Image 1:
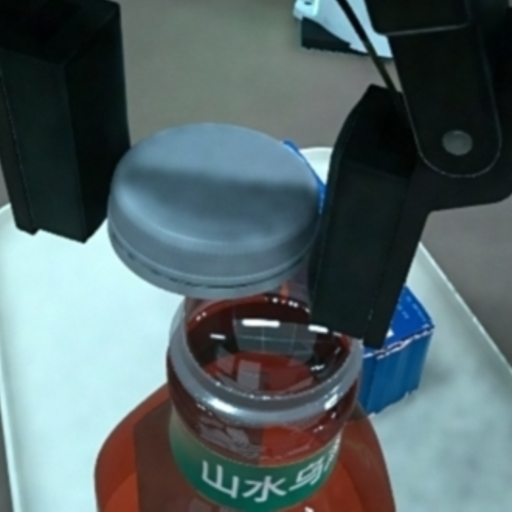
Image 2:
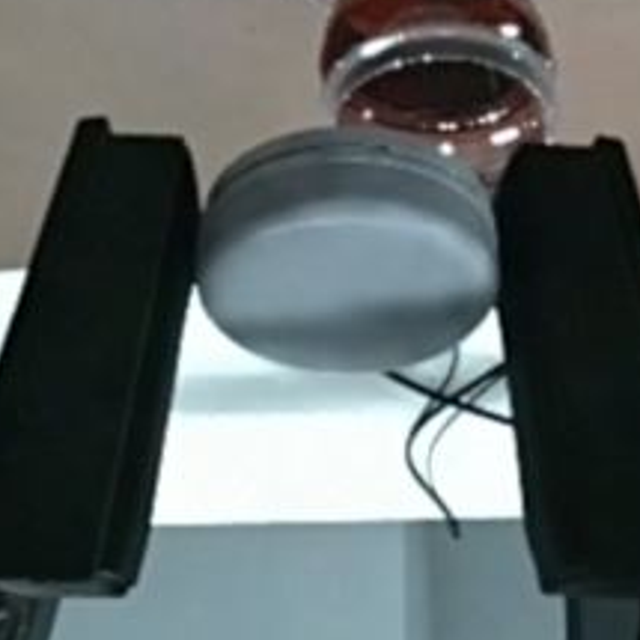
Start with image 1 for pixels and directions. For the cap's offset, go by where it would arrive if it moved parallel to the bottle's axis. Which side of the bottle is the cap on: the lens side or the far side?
the far side
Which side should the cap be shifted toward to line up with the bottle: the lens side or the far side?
the lens side
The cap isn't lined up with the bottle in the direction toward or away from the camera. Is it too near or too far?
Too far
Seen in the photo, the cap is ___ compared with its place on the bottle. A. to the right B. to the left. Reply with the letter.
B
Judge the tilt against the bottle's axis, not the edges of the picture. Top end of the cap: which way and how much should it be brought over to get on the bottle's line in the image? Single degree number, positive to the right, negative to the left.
-3°
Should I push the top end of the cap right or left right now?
Left
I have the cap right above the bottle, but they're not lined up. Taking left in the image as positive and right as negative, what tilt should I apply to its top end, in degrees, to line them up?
3°
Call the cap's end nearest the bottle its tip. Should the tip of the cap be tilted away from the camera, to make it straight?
Yes
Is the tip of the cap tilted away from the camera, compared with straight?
No
